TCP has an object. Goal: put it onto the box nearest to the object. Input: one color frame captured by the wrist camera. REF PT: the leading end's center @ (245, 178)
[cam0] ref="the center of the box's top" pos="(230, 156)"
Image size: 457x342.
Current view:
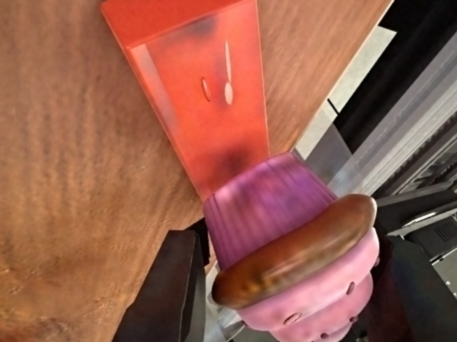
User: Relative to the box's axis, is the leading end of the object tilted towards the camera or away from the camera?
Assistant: towards
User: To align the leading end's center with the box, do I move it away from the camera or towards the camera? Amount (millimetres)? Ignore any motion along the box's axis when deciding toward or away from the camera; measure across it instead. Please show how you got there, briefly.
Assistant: Leading end at (245, 178), box at (230, 156)
Gap along the axis ≈ 10.7 mm
Pushed straight on, it lands at (228, 152)
Its miss has a component of 4.5 px towards the camera
Scale that way ≈ 1.85 px/mm
Offset = 4.5 / 1.85 = 2.4 mm
Answer: away, 2.4 mm
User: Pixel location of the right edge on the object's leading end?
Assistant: (291, 150)
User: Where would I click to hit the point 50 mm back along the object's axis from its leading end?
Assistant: (334, 324)
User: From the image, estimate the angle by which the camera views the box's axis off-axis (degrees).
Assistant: 57 degrees
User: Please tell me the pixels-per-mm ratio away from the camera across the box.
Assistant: 1.8
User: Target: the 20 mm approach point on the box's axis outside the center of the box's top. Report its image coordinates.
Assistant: (262, 206)
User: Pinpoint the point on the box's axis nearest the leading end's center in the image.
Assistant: (246, 182)
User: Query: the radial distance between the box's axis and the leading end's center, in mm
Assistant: 2.5 mm
